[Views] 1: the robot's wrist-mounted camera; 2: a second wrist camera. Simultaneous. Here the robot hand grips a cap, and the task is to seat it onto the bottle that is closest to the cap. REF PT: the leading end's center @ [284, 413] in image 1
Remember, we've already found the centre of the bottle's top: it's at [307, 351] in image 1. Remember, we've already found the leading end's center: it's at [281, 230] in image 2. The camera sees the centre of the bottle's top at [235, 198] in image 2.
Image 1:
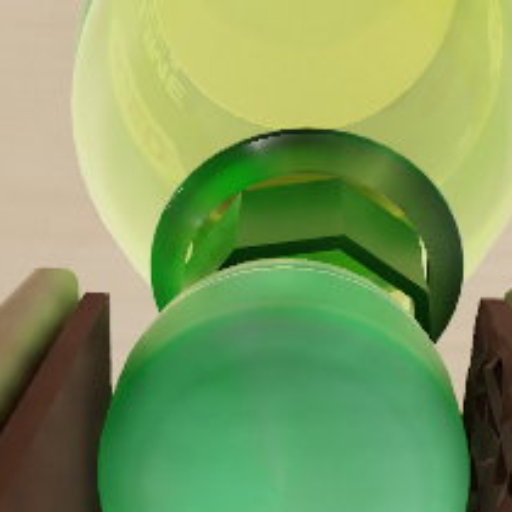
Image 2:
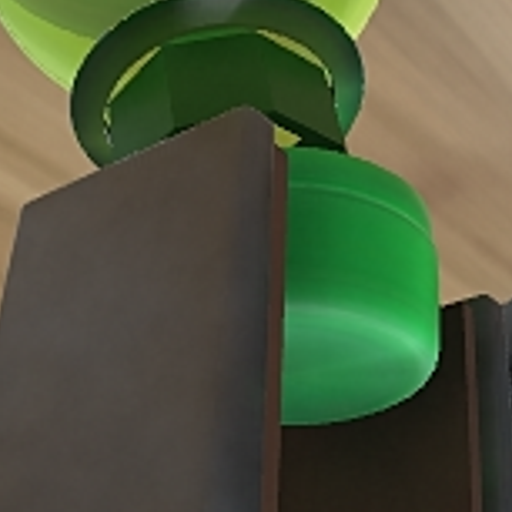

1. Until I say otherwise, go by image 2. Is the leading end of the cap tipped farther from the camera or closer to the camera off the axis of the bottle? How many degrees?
7 deg closer

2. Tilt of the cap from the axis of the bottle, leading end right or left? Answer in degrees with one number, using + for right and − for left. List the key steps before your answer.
Leading end at [281, 230]
10 mm back along its center line: [279, 323]
If it were straight, that would be at [298, 314]
The difference has a component of 20.4 px left
At about 10.82 px/mm, that's 20.4 / 10.82 = 1.9 mm
Its rear end leans asin(1.9 / 10) = 11° that way, so its leading end points right
Answer: 11

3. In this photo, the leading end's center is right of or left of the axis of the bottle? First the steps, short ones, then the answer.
Leading end at [281, 230], bottle at [235, 198]
Gap along the axis ≈ 5.3 mm
Pushed straight on, it lands at [272, 189]
Its miss has a component of 38.2 px right
Scale that way ≈ 9.96 px/mm
Offset = 38.2 / 9.96 = 3.8 mm
Answer: right
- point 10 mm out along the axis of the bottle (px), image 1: [307, 416]
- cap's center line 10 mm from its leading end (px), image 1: [283, 464]
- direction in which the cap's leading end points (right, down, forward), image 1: [0.03, -0.39, 0.92]
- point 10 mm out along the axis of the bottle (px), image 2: [249, 277]
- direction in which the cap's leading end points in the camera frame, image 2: [0.04, -0.84, 0.54]
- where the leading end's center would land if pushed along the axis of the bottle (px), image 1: [285, 379]
